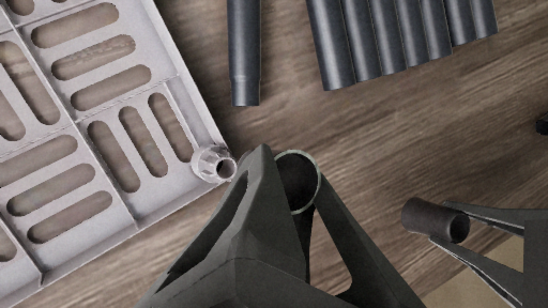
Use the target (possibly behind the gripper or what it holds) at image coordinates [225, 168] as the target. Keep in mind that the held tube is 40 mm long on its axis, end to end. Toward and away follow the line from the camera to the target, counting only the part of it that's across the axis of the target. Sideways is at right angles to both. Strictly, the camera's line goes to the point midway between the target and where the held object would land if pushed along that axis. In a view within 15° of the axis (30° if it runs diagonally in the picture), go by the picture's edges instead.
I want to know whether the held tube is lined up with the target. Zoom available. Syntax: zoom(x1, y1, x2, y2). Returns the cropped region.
zoom(210, 120, 320, 230)
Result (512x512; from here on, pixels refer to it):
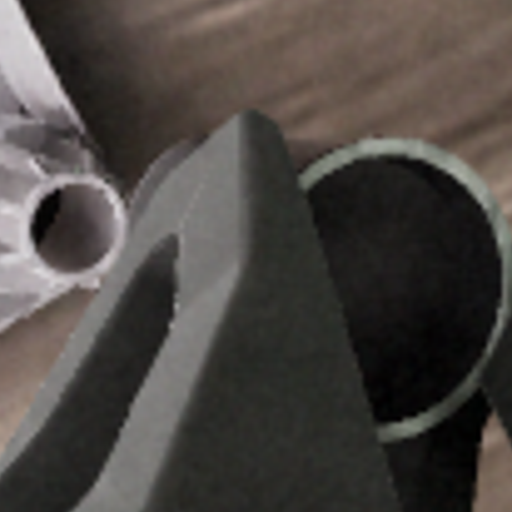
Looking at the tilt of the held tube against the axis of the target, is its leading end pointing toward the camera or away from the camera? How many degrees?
toward, 1°
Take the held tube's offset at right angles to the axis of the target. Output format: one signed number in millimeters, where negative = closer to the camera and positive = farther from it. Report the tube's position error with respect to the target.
5.4
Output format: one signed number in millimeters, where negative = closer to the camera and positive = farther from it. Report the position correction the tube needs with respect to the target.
-5.4
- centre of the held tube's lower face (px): (217, 231)
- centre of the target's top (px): (74, 227)
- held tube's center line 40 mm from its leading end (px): (386, 291)
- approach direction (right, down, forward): [-0.40, -0.10, 0.91]
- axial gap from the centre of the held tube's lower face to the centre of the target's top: 30.3 mm
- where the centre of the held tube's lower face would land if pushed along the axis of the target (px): (131, 199)
